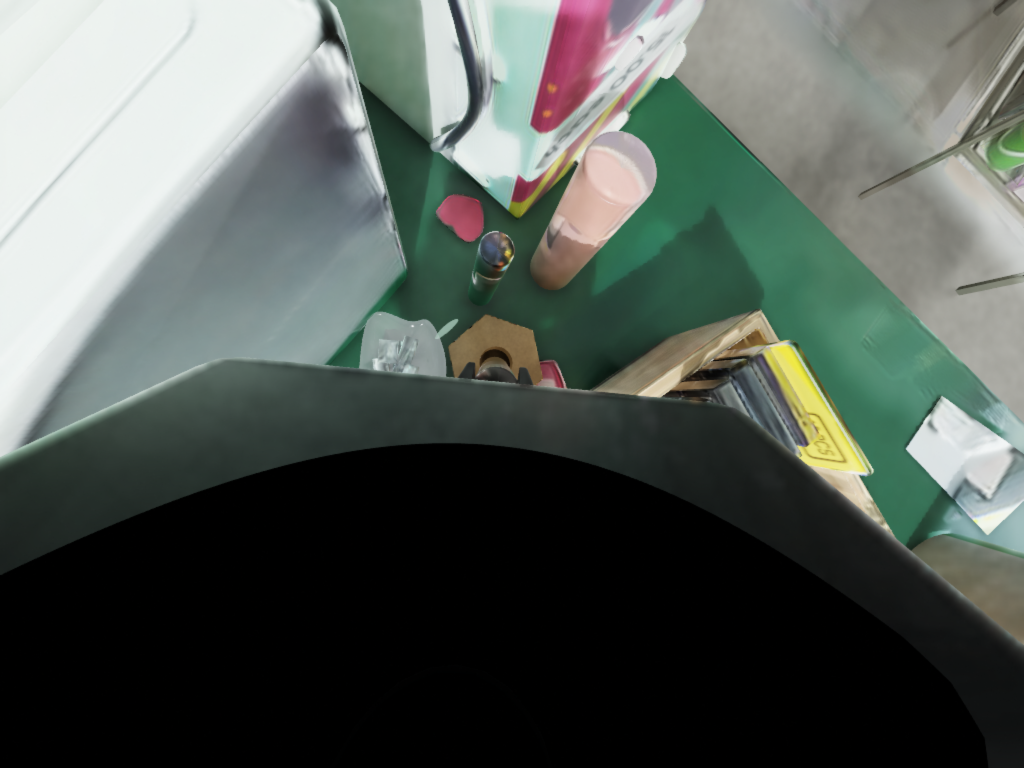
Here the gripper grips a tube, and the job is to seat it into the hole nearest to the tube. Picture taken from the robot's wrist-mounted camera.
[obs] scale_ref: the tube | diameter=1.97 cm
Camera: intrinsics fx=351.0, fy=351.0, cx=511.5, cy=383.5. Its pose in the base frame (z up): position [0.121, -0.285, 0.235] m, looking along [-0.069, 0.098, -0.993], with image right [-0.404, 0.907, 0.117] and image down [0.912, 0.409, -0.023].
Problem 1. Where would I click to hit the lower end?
(494, 371)
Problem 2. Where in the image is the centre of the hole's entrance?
(496, 362)
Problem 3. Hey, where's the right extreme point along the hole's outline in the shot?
(512, 363)
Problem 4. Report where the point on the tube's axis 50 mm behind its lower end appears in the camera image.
(494, 378)
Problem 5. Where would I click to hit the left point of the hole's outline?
(479, 362)
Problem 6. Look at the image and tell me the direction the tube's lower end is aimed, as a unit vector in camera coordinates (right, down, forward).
[-0.05, -0.12, 0.99]
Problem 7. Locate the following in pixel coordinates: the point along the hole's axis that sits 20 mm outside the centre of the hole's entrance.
(498, 360)
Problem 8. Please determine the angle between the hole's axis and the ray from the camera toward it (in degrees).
6.3 deg
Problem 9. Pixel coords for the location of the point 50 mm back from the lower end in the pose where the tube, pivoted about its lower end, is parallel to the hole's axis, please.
(500, 365)
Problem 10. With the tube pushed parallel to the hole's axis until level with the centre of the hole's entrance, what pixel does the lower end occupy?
(493, 372)
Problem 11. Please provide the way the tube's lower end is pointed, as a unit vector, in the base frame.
[-0.15, 0.00, -0.99]
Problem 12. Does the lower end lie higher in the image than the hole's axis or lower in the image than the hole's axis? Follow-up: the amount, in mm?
Lower, 6.9 mm
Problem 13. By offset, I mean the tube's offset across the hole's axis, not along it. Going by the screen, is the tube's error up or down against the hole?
The error is down on the screen.
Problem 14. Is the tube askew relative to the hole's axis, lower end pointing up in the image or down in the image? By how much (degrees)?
Up, 8.1 deg
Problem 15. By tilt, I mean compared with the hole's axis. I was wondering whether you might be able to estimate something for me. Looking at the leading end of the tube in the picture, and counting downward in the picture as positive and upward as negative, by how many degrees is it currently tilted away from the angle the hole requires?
-8.1°
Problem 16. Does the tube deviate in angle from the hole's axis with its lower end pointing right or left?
Right
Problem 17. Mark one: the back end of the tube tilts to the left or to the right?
left
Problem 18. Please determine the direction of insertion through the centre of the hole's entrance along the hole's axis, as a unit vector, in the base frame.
[0.00, 0.00, -1.00]
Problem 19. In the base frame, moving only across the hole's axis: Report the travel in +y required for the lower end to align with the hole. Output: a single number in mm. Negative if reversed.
-1.0
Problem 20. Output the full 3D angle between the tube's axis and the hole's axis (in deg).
8.9 deg
